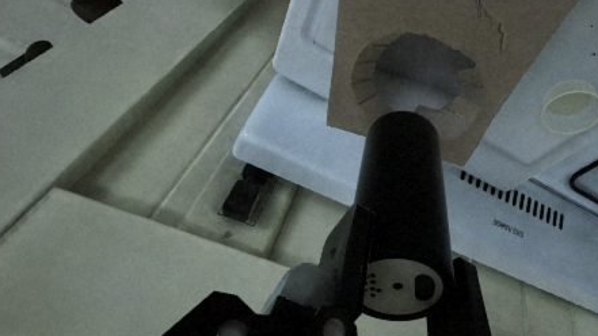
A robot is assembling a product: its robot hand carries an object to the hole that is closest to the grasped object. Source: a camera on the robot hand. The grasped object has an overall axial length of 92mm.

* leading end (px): [402, 143]
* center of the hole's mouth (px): [417, 94]
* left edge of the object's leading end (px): [365, 137]
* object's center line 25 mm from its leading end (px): [401, 170]
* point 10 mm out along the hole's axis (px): [414, 104]
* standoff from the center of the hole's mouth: 40 mm
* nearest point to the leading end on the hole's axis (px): [406, 140]
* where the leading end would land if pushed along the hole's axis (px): [413, 97]
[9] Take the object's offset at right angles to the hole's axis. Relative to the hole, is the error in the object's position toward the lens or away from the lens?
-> Away from the lens
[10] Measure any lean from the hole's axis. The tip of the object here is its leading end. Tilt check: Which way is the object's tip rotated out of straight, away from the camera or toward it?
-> The tip is rotated 18° away from the camera.
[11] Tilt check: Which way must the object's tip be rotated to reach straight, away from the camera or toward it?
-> The tip must be rotated 18° toward the camera.
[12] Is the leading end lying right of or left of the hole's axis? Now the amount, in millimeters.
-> 2 mm left
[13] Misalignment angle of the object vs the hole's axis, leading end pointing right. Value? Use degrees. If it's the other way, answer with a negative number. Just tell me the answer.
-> -6
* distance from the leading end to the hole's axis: 4 mm
